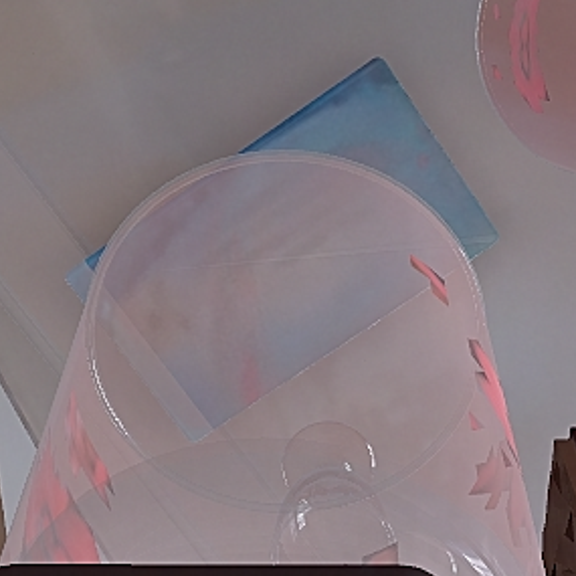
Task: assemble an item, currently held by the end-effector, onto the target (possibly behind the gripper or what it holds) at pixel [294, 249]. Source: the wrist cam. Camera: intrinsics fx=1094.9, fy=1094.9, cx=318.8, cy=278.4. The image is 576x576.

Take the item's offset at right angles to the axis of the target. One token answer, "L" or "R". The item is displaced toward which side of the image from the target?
L
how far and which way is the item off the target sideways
1 mm left
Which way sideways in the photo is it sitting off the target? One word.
left
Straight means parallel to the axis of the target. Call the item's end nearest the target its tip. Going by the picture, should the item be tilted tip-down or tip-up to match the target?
tip-down
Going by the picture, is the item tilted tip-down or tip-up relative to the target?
tip-up
